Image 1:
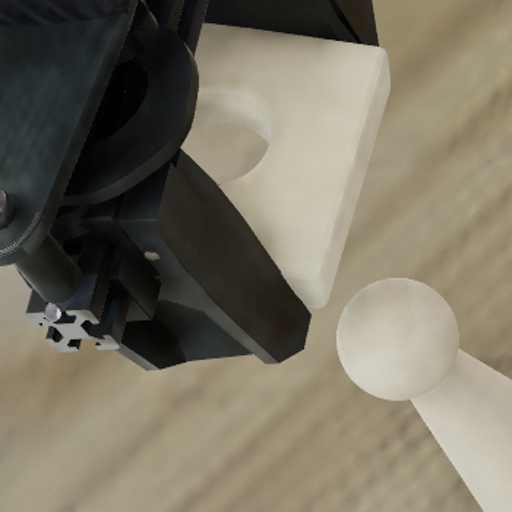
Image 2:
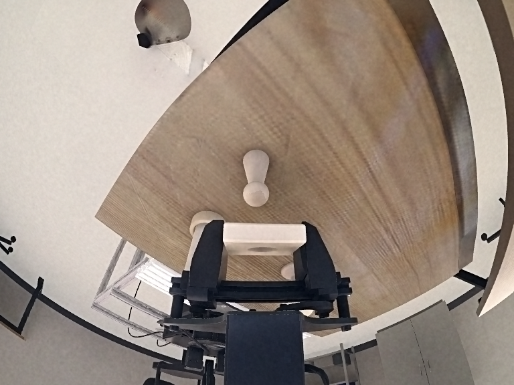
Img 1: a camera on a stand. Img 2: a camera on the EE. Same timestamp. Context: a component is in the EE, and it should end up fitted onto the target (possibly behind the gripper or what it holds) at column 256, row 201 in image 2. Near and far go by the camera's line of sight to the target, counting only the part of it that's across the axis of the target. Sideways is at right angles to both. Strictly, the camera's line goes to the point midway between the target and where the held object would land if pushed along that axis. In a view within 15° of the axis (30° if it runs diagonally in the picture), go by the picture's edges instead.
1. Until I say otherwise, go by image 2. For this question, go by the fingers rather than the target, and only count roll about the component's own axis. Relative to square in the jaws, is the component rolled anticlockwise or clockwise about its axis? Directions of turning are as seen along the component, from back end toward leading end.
Clockwise
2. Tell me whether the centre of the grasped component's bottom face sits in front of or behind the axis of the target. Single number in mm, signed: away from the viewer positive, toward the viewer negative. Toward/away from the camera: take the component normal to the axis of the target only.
-5
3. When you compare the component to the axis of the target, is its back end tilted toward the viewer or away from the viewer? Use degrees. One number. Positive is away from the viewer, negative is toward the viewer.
29
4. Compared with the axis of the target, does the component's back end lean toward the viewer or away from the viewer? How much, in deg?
Away, 29°
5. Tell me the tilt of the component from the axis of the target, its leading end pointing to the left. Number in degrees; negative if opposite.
-1
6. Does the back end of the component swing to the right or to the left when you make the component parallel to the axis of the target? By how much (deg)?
Right, 1°
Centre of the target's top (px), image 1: [365, 308]
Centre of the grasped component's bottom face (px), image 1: [218, 174]
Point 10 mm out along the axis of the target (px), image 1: [332, 276]
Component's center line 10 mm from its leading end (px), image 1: [211, 137]
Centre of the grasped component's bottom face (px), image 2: [262, 233]
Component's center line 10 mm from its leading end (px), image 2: [262, 249]
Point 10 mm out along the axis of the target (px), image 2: [255, 210]
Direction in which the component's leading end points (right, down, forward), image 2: [0.01, -0.91, 0.40]
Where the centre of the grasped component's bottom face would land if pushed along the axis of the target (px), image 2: [261, 196]
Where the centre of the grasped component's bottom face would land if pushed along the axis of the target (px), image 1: [344, 294]
